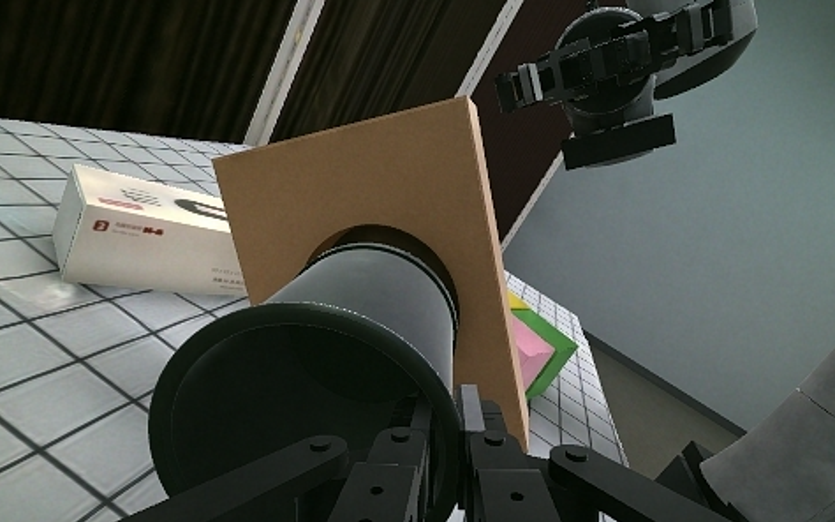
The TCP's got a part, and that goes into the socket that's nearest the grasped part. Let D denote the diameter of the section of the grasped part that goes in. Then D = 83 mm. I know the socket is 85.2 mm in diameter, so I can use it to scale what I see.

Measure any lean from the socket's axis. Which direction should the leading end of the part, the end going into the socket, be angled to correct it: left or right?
right
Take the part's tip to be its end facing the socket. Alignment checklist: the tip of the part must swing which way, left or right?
right
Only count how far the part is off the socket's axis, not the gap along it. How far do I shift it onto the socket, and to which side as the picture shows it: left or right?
1.5 mm to the left
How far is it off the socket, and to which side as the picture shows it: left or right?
1.5 mm to the right
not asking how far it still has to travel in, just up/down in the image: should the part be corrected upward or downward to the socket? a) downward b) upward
b
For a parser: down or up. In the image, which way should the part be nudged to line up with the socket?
up
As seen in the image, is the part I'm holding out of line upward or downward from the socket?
downward
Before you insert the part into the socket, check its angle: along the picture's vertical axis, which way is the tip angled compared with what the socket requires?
Up
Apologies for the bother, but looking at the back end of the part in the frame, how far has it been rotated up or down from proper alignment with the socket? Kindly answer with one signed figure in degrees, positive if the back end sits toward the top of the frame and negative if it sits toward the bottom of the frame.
-3.9°
